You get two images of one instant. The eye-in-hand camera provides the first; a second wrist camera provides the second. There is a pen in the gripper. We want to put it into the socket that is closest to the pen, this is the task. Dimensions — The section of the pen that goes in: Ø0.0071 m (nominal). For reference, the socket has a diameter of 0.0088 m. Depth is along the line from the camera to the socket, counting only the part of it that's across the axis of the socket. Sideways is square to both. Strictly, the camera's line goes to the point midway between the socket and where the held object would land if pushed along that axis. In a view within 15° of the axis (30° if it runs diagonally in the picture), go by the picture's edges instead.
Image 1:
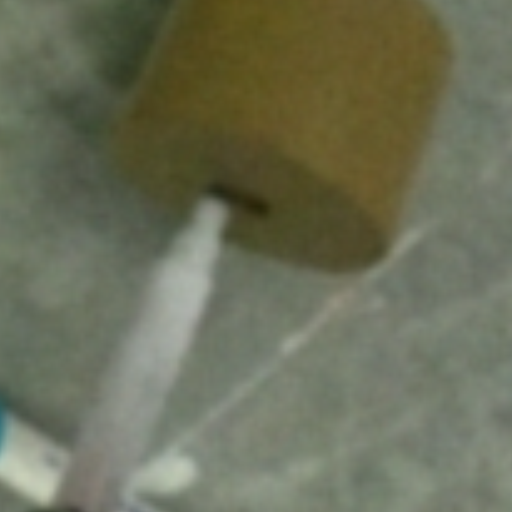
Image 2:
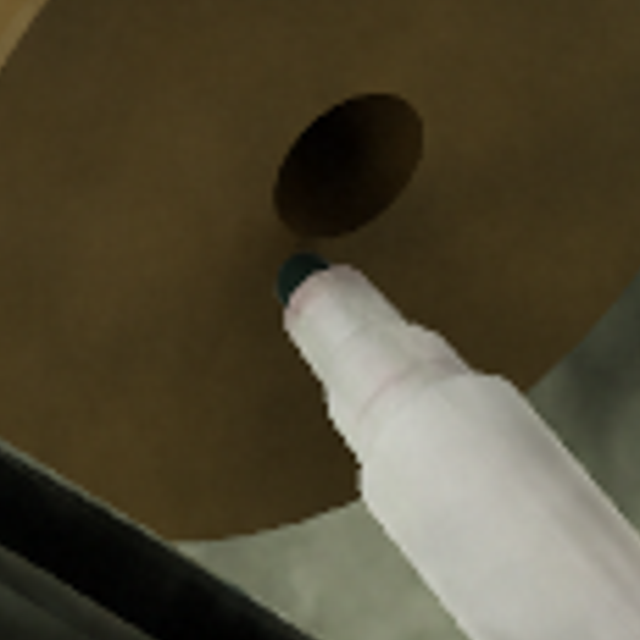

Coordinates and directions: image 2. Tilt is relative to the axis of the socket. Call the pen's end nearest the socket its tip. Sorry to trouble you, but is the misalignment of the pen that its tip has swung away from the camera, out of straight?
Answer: Yes
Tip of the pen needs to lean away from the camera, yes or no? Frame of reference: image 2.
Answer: No
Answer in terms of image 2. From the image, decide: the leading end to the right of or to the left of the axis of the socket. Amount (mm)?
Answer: left, 5.4 mm
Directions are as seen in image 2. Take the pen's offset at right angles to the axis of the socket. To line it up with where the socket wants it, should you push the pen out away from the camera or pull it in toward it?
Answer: Pull in
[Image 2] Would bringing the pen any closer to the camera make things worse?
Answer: No
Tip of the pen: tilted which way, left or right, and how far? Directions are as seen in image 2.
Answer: 2.4° to the right
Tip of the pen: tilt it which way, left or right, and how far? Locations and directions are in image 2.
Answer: 2.4° to the left
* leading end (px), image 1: (222, 186)
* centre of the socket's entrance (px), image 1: (245, 202)
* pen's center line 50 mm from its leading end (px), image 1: (93, 482)
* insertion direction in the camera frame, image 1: [0.40, -0.89, 0.21]
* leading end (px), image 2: (292, 264)
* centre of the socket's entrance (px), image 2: (349, 167)
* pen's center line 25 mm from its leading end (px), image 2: (535, 564)
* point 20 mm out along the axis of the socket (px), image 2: (565, 396)
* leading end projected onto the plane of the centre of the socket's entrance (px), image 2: (288, 259)
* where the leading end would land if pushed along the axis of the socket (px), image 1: (223, 183)
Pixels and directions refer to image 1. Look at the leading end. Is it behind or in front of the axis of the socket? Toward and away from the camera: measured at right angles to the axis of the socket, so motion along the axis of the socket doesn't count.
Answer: in front
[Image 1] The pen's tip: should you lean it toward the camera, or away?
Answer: toward
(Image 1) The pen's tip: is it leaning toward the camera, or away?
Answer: away
